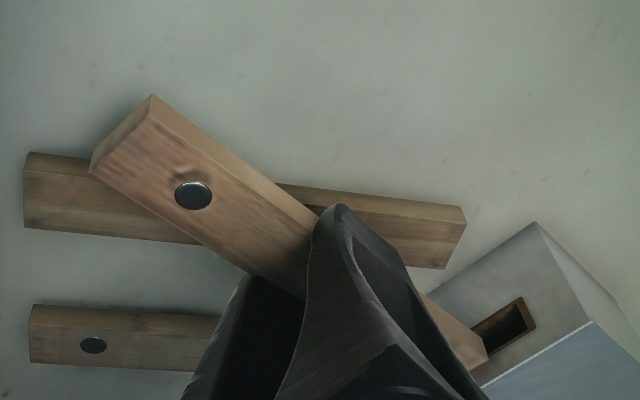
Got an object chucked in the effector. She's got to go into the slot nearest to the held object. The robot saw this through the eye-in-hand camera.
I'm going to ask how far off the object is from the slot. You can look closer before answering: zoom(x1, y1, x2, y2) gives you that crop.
zoom(340, 200, 540, 400)
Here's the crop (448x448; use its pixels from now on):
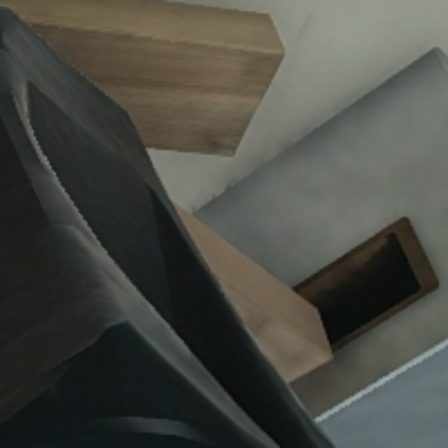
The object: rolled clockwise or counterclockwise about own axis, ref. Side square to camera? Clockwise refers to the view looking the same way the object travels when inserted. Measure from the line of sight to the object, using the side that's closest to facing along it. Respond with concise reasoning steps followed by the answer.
Across its leading end, its midline runs from [205, 401] to [326, 333]
Square to the camera, that would run from [224, 431] to [304, 304]
So it's rolled about 34° clockwise
Answer: clockwise
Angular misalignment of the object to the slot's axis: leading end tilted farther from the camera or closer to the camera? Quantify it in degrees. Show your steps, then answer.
If it were straight, the object would be seen about 41° from end-on
It's seen about 41° from end-on
Its tail end leans 41 - 41 = 0°
Answer: 0°
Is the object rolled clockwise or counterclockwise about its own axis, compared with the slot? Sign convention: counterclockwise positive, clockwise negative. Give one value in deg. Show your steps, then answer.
Across its leading end, its midline runs from [205, 401] to [326, 333]
Matched to the slot, that would run from [206, 404] to [325, 329]
So it's rolled about 3° clockwise
Answer: -3
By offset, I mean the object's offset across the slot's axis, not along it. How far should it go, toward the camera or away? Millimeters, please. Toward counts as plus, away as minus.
+3.0 mm
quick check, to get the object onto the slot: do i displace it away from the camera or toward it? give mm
toward the camera, 3.0 mm
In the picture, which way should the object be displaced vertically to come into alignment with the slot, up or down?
Up
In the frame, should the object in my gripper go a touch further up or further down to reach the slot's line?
up
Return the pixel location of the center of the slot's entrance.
[338, 303]
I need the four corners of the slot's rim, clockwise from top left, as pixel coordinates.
[260, 315], [394, 230], [421, 289], [282, 375]
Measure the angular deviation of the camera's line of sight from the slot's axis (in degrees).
40°
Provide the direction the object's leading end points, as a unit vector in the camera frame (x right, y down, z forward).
[0.68, 0.51, 0.53]
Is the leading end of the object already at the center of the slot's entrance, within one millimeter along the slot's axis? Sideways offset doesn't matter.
yes
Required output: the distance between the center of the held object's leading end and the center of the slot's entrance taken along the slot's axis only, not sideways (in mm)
0.7 mm
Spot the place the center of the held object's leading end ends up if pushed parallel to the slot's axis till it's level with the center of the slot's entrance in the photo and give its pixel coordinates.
[267, 370]
